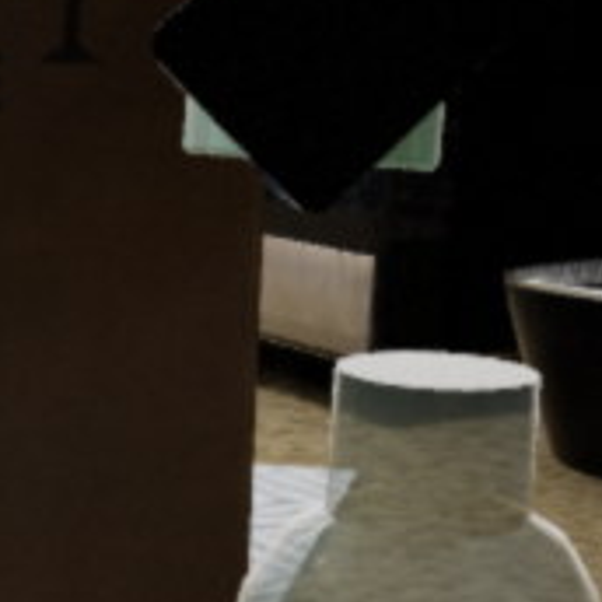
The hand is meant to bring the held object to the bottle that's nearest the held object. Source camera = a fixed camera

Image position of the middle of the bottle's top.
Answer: x=438, y=369

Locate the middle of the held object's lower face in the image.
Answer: x=311, y=161

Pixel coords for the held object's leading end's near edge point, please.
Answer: x=306, y=160

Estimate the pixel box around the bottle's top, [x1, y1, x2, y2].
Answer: [334, 351, 540, 389]

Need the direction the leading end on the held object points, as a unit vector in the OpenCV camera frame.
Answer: [-0.07, 0.99, -0.11]

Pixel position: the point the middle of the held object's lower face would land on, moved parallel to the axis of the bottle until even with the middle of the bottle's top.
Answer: x=298, y=350

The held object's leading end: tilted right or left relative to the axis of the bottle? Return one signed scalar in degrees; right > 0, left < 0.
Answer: -0.7

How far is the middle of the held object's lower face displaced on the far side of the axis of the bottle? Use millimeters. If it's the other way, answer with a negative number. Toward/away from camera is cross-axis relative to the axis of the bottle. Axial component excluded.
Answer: 7

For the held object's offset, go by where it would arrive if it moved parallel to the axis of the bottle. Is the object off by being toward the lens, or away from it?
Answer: Away from the lens, 7 mm.

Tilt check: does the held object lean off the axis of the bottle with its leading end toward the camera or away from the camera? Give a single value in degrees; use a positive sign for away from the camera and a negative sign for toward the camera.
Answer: -4.5

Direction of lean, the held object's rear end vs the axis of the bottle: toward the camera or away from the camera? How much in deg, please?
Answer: away, 4.5 degrees
